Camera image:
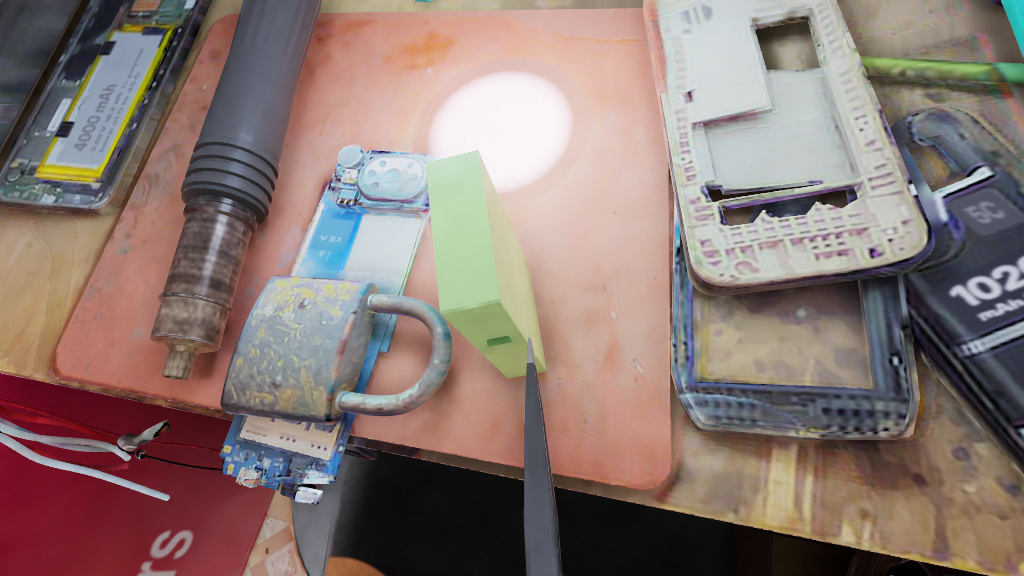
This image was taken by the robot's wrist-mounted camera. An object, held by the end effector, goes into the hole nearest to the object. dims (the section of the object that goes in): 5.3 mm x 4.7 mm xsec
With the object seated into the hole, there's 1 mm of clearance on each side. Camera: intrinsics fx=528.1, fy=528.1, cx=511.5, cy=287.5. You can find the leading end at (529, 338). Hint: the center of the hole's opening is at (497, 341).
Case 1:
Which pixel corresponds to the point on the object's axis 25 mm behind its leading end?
(535, 435)
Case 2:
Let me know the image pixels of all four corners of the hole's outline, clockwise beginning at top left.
(481, 340), (508, 335), (513, 342), (487, 347)
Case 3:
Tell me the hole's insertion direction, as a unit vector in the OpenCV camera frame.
[-0.14, -0.91, 0.39]
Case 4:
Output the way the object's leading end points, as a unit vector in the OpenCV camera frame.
[-0.04, -0.92, 0.40]
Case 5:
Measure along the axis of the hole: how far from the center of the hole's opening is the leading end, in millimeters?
1.0 mm
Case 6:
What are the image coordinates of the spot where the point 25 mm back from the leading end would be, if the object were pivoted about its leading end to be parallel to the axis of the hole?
(545, 434)
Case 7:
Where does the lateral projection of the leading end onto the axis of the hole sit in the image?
(498, 345)
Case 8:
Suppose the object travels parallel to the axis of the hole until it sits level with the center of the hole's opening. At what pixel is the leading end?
(529, 334)
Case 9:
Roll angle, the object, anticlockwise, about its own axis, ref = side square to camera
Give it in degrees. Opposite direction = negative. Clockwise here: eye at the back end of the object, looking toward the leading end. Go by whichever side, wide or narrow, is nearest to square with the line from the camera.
12
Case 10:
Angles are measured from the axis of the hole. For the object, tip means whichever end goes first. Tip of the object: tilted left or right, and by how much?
Right by 6°
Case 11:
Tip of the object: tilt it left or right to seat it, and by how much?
Left by 6°
